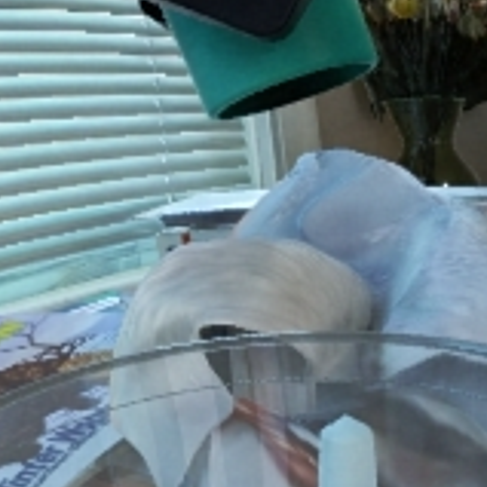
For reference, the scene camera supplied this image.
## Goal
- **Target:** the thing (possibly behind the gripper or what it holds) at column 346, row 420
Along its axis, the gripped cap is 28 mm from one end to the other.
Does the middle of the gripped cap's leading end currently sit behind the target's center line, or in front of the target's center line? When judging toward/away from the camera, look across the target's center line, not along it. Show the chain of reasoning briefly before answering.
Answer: Leading end at [294, 94], target at [346, 420]
Gap along the axis ≈ 35.9 mm
Pushed straight on, it lands at [322, 430]
Its miss has a component of 9.5 px toward the viewer
Scale that way ≈ 3.06 px/mm
Offset = 9.5 / 3.06 = 3.1 mm
Final answer: in front
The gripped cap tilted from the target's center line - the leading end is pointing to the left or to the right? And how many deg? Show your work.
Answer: Leading end at [294, 94]
10 mm back along its center line: [260, 6]
If it were straight, that would be at [281, 0]
The difference has a component of 21.8 px to the left
At about 9.96 px/mm, that's 21.8 / 9.96 = 2.2 mm
Its top leans asin(2.2 / 10) = 13° that way, so its leading end points to the right
Final answer: 13 degrees right
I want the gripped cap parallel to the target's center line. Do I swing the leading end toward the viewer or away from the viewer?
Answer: away
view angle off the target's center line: 70 degrees
